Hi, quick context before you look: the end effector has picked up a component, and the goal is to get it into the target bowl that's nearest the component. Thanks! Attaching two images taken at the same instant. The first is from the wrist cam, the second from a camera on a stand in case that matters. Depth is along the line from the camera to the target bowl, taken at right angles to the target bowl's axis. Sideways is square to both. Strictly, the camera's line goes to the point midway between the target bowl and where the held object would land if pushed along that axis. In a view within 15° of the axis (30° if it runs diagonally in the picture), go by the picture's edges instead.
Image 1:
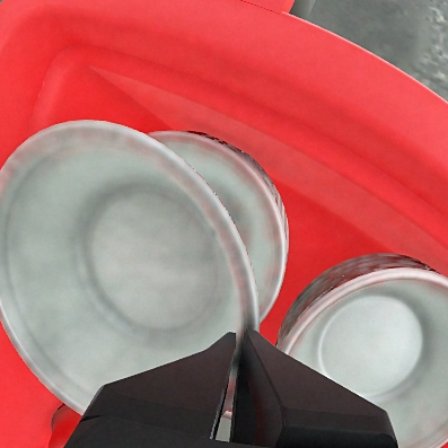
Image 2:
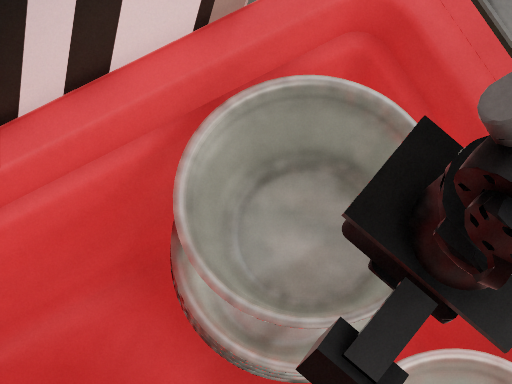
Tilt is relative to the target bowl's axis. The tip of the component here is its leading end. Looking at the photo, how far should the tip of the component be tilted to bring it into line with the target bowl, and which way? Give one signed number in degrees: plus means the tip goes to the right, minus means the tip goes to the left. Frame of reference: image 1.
-8°

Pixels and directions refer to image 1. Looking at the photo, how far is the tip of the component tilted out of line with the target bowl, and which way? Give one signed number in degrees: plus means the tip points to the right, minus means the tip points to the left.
8°

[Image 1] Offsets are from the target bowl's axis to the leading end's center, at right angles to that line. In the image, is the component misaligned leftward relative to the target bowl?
No

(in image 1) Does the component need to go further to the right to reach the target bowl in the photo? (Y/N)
N

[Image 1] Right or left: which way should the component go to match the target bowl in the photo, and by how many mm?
Left, 1.0 mm

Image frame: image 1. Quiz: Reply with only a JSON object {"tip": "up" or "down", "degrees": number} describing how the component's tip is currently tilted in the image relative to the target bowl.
{"tip": "up", "degrees": 4}

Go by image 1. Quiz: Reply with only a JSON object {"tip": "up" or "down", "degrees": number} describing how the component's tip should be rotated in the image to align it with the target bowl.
{"tip": "down", "degrees": 4}
